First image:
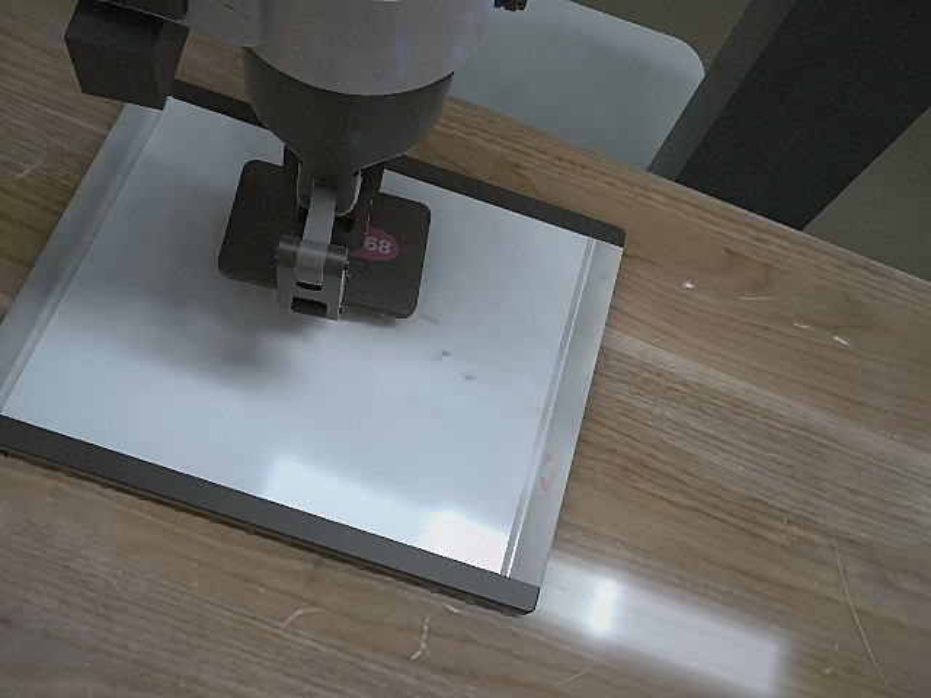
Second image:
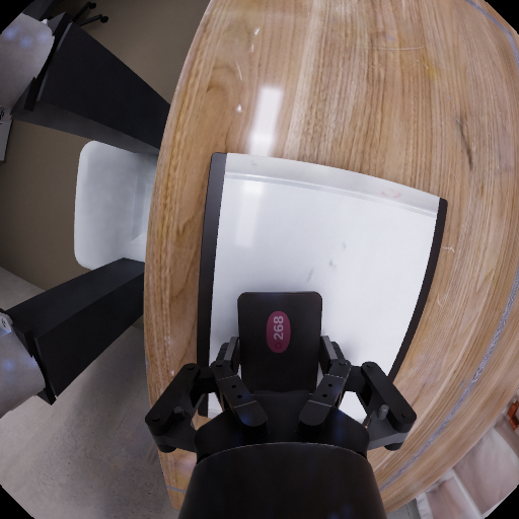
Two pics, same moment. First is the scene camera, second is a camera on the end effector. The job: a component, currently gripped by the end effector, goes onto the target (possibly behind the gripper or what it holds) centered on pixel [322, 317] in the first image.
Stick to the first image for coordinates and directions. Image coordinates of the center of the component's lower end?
(328, 242)
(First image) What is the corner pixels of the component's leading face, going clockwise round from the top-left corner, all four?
(245, 162), (430, 211), (412, 322), (214, 276)
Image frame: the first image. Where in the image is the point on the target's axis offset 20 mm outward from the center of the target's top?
(322, 300)
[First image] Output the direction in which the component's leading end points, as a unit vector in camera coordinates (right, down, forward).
[-0.28, 0.35, 0.89]
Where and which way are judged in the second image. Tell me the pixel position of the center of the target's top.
(317, 332)
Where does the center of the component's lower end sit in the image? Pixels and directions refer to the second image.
(279, 347)
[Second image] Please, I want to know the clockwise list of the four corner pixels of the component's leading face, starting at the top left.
(237, 291), (321, 290), (314, 391), (243, 392)
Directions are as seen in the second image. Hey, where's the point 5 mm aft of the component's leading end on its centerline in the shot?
(279, 350)
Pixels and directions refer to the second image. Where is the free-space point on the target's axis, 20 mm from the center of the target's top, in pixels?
(321, 344)
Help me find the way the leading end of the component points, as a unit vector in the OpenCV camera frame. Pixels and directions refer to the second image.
[0.06, -0.10, 0.99]
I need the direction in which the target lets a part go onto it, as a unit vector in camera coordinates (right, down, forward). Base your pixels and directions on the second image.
[0.05, -0.22, 0.97]
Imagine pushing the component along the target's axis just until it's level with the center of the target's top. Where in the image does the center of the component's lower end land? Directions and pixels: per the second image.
(279, 337)
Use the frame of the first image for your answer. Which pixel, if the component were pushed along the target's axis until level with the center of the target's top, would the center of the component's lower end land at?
(328, 257)
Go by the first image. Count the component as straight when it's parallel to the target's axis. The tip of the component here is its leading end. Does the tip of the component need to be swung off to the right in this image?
Yes.
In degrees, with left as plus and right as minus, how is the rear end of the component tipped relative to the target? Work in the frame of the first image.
-7.3°
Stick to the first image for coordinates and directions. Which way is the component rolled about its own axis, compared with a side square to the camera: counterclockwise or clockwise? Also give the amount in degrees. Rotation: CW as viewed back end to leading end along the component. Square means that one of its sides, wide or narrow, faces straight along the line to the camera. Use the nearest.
counterclockwise, 3.4°
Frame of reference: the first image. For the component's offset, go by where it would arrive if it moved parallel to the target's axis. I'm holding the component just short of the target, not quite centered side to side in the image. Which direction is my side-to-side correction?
Leftward.
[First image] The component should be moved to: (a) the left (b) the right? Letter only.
a
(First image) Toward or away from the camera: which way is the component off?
Away from the camera
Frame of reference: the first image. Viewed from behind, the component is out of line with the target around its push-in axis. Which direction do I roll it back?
Clockwise
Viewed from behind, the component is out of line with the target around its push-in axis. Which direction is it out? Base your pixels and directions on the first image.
Counterclockwise
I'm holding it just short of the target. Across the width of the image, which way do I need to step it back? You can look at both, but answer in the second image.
To the right.
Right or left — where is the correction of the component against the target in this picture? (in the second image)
Right
